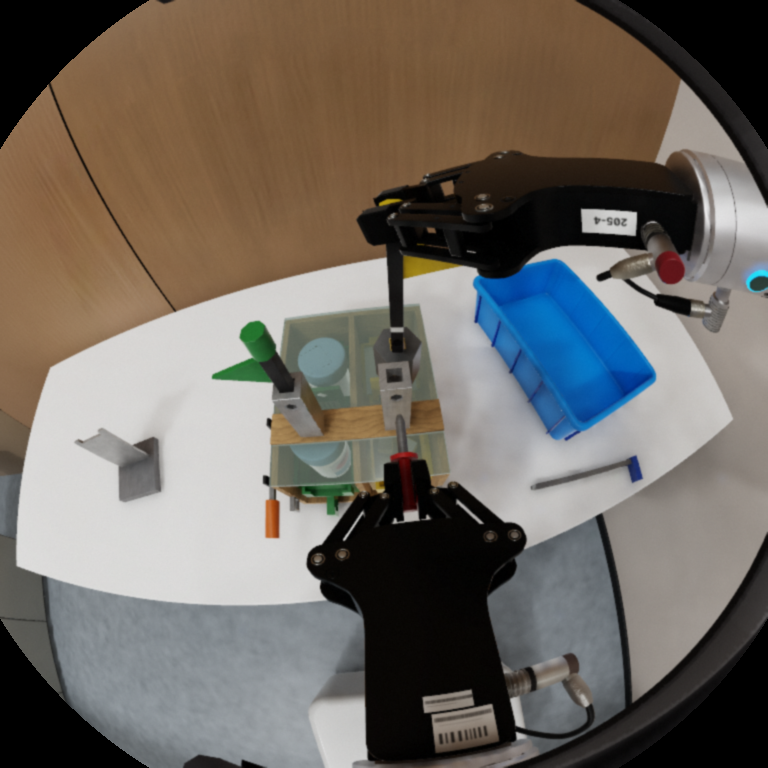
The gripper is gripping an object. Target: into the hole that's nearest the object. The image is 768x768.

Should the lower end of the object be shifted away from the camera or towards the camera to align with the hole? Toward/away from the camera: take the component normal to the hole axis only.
Away
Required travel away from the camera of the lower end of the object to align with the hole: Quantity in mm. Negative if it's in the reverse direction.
5.9
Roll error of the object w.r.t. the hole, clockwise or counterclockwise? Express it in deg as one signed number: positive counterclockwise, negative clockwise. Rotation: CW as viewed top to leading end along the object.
-6
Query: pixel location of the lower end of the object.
(397, 349)
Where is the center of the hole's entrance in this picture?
(397, 343)
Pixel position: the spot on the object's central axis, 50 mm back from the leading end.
(396, 303)
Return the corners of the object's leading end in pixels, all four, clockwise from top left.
(392, 345), (402, 345), (402, 353), (392, 353)
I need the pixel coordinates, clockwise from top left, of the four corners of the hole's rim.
(389, 339), (403, 337), (405, 348), (391, 350)
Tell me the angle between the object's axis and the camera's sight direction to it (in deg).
37°
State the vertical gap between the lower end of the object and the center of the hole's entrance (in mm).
0.8 mm
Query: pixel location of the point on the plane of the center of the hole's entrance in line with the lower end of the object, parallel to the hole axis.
(397, 349)
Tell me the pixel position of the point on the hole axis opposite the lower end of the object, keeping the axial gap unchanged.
(397, 343)
